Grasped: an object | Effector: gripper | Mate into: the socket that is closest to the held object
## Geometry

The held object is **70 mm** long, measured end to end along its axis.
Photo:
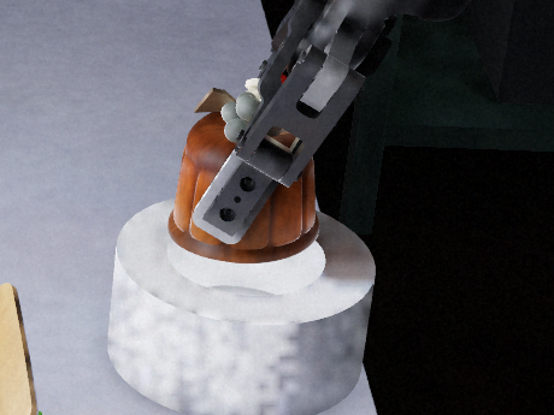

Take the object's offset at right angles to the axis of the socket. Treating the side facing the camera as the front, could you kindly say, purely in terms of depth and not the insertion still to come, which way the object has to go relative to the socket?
Toward the front
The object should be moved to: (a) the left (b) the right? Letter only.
b
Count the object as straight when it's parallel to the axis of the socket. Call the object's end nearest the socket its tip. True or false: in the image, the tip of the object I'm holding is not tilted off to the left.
True
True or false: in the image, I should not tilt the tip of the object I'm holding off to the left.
False
